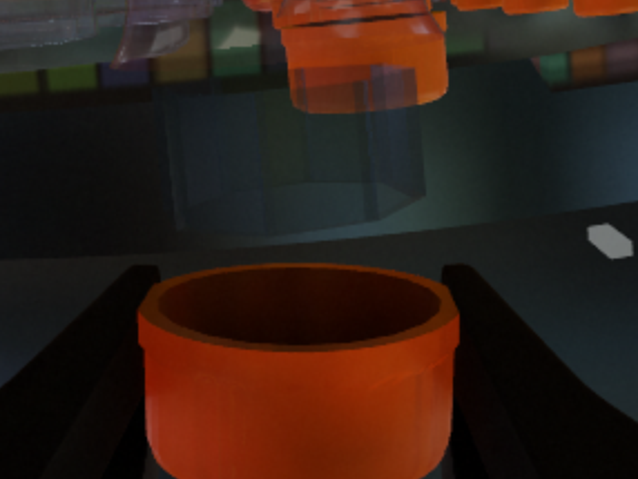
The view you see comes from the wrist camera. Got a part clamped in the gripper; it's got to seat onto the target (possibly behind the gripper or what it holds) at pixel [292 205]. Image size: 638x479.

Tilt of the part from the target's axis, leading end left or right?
Right
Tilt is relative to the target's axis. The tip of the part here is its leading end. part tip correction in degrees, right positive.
-5
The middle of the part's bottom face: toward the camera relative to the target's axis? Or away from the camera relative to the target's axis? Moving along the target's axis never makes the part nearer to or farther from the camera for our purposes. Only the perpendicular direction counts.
Toward
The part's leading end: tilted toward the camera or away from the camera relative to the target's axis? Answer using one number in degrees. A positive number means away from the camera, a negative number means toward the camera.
1
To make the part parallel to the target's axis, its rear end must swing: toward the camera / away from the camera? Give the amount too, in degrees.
Away, 1 degree
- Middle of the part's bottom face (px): x=299, y=301
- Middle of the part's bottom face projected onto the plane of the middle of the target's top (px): x=290, y=210
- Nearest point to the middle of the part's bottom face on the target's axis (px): x=300, y=294
